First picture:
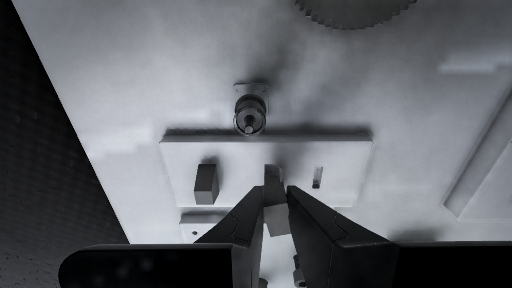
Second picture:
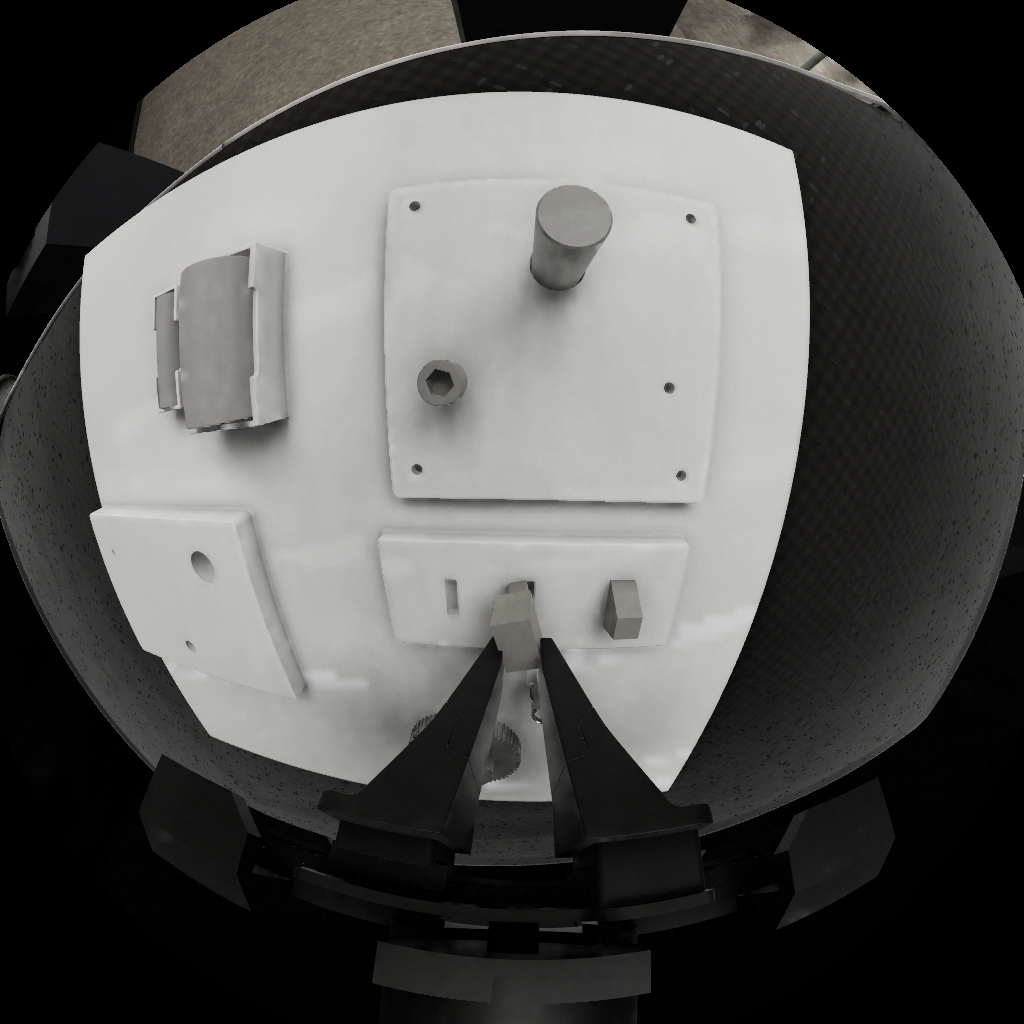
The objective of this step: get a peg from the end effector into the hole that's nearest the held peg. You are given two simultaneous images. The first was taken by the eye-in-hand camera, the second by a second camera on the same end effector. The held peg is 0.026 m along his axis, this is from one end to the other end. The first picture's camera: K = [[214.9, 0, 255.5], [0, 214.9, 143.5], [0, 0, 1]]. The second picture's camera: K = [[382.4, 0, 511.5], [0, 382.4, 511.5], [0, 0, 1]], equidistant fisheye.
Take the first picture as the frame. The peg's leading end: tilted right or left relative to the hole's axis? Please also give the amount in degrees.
left, 1°

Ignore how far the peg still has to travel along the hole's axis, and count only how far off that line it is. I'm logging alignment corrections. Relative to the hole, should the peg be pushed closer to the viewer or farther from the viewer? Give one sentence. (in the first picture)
It should be pushed closer to the viewer.

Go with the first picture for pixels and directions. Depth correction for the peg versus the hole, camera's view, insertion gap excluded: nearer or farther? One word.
nearer

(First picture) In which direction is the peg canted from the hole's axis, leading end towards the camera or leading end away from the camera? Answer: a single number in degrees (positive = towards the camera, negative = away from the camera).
-2

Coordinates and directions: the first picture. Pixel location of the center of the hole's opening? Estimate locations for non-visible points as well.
(273, 177)

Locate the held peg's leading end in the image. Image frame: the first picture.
(274, 186)

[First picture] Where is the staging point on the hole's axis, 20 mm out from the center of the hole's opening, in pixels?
(275, 201)

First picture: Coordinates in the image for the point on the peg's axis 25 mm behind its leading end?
(278, 219)

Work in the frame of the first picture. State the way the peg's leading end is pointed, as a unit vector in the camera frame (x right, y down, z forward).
[-0.01, -0.48, 0.88]

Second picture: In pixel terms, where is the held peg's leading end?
(520, 600)

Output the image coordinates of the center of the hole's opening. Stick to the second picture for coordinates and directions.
(521, 602)

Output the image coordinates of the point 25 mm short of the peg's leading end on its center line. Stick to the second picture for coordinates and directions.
(517, 646)

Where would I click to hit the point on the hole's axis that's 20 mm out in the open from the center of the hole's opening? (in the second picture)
(520, 635)

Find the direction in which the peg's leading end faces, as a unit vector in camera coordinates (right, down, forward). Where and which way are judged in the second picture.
[0.05, -0.39, 0.92]

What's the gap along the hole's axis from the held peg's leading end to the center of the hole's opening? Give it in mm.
3.9 mm

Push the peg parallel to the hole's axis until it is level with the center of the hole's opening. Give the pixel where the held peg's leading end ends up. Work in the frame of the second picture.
(520, 594)

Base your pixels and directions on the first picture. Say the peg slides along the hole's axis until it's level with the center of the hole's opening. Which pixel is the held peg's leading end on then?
(273, 181)
